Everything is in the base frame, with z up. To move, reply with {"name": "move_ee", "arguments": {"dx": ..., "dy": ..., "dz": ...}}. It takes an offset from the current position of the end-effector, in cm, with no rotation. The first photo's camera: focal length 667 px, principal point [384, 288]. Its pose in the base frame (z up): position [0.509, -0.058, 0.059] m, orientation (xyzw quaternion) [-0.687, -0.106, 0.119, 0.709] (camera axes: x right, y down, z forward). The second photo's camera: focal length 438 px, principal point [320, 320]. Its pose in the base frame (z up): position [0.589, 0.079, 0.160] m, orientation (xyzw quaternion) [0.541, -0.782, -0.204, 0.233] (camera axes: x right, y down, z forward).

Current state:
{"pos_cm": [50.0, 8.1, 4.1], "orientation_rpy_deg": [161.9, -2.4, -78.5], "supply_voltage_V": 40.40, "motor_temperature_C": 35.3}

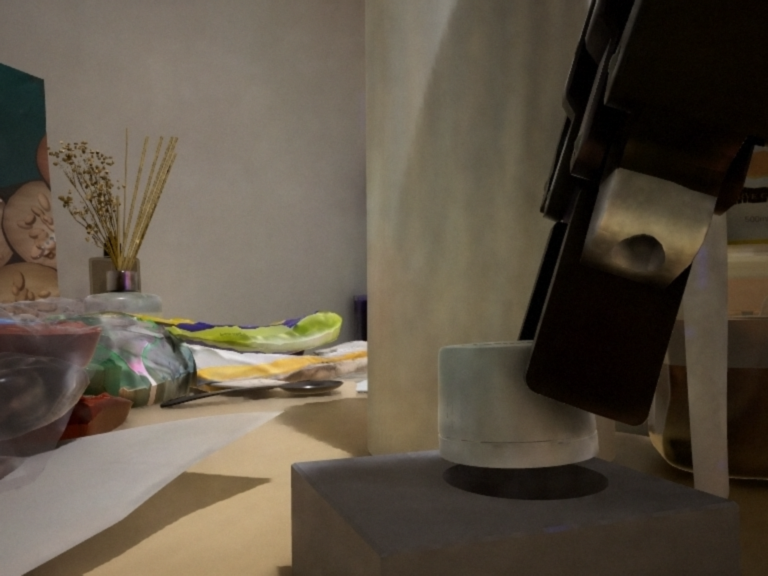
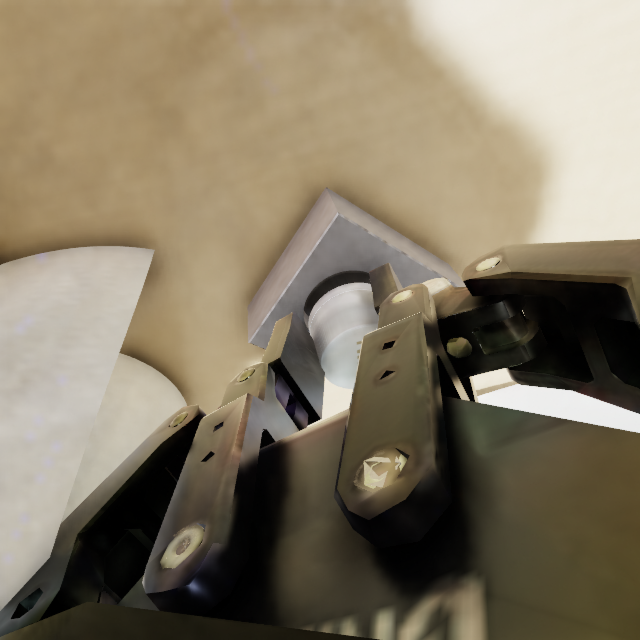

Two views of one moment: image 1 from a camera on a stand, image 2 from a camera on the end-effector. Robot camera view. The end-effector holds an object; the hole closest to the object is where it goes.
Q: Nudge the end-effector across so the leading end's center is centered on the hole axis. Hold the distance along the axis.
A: {"name": "move_ee", "arguments": {"dx": 0.1, "dy": 0.0, "dz": 0.0}}
